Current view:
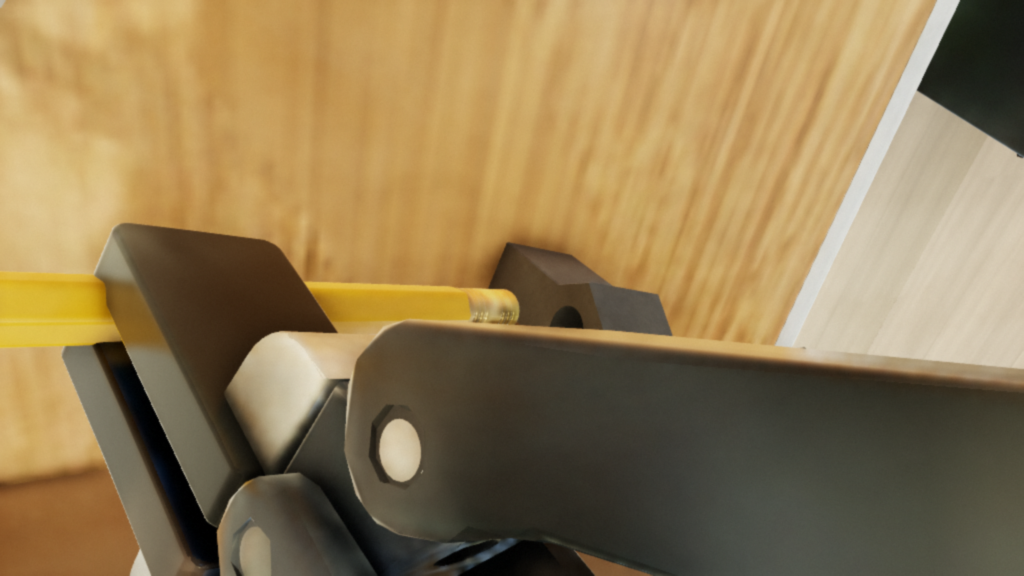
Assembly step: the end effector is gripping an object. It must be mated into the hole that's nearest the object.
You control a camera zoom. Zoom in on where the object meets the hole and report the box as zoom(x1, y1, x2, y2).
zoom(280, 166, 690, 576)
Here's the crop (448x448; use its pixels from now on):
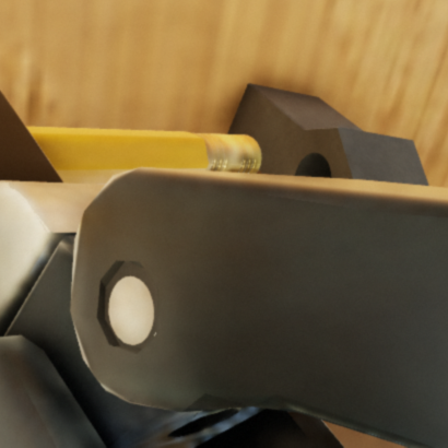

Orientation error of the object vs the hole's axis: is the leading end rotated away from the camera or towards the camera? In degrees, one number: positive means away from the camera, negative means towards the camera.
18

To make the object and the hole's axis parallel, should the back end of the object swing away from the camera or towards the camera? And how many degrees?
away, 18°

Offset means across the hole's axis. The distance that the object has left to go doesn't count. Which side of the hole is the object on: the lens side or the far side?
the lens side

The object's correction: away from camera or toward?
Away from the camera.

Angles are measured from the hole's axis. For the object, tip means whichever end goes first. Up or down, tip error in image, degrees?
Up 5°

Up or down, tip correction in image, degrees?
Down 5°
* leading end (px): (244, 158)
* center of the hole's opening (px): (312, 183)
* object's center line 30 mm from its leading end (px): (109, 158)
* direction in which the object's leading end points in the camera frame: [0.60, 0.02, 0.80]
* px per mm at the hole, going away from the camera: 3.6
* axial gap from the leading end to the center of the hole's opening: 17.0 mm
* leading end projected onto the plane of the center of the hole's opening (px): (325, 170)
